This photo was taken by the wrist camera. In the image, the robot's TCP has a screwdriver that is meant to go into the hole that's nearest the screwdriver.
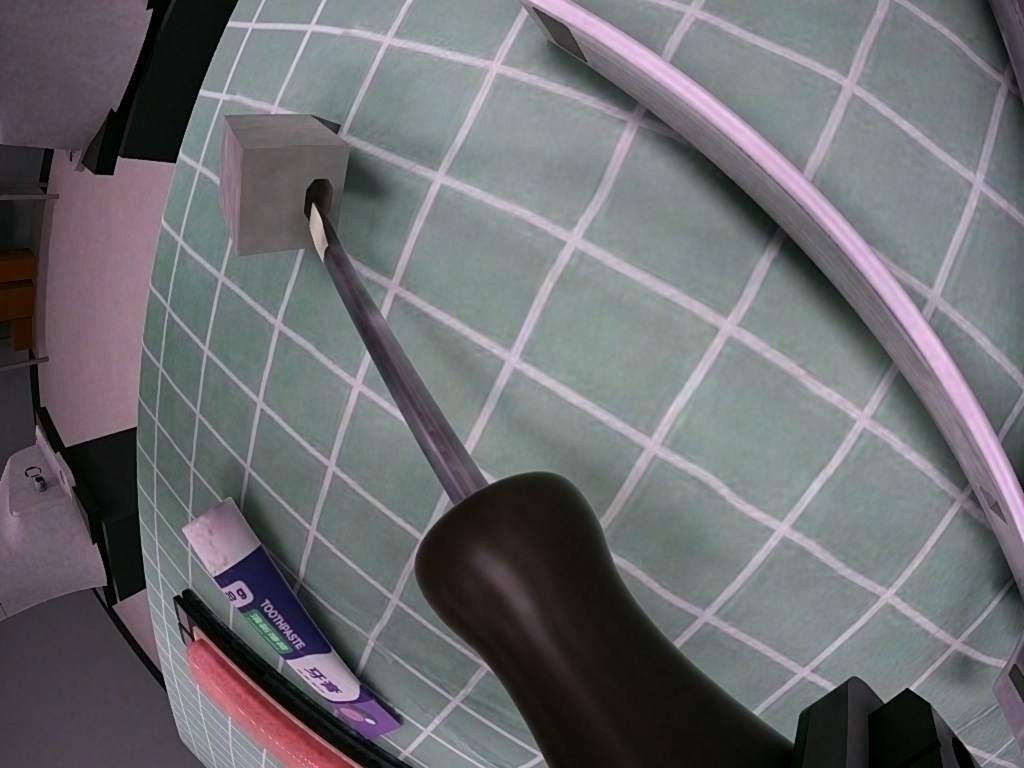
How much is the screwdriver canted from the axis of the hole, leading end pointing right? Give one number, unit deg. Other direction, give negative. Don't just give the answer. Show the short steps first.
Leading end at (312, 214)
50 mm back along its center line: (362, 310)
If it were straight, that would be at (384, 310)
The difference has a component of 20.8 px left
At about 4.92 px/mm, that's 20.8 / 4.92 = 4.2 mm
Its back end leans asin(4.2 / 50) = 5° that way, so its leading end points right
Final answer: 5
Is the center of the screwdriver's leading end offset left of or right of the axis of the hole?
Left
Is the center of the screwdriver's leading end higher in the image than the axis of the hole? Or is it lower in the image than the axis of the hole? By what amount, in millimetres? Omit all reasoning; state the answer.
1.9 mm lower
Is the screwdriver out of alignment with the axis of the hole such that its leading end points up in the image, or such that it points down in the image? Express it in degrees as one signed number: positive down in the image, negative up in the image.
3
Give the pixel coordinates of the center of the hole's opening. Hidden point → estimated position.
(318, 200)
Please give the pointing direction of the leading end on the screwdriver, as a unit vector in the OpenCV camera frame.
[-0.52, -0.64, 0.57]
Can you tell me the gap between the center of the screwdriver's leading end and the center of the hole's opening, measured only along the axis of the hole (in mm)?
2.9
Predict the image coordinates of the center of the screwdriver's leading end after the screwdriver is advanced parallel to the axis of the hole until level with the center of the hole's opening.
(309, 210)
